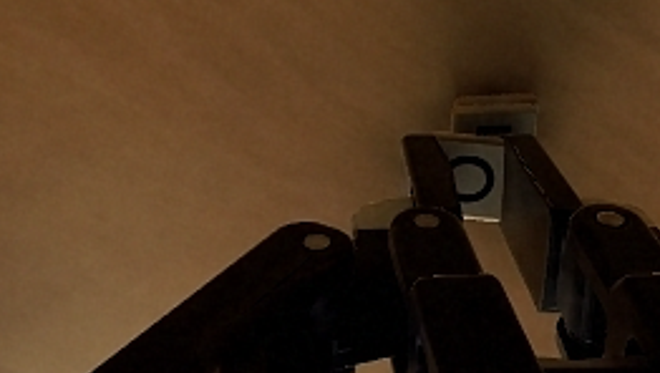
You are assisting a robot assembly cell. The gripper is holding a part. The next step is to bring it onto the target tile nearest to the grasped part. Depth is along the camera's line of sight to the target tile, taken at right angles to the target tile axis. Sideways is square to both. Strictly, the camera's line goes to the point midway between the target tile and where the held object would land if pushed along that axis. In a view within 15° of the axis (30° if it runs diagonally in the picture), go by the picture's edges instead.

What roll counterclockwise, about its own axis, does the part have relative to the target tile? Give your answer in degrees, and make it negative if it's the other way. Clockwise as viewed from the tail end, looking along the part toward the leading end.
-9
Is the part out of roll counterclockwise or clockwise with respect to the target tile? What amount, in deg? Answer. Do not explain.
clockwise, 9 degrees
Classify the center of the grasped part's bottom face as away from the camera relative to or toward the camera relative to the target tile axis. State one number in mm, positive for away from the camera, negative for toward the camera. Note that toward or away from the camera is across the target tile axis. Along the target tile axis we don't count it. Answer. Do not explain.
0.2
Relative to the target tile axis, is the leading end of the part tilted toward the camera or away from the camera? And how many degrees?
away, 9 degrees
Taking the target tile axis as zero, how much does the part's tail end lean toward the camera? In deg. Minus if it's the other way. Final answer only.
9
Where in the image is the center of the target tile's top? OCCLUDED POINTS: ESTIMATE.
(493, 148)
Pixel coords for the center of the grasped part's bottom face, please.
(464, 173)
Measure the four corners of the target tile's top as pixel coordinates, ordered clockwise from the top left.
(453, 112), (539, 108), (532, 182), (450, 186)
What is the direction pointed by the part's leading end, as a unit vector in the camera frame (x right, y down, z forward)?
[0.02, -0.26, 0.97]
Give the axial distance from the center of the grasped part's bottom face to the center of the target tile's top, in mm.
4.3 mm
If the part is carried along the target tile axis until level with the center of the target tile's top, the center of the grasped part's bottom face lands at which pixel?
(460, 164)
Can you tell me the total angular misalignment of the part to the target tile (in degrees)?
10 degrees
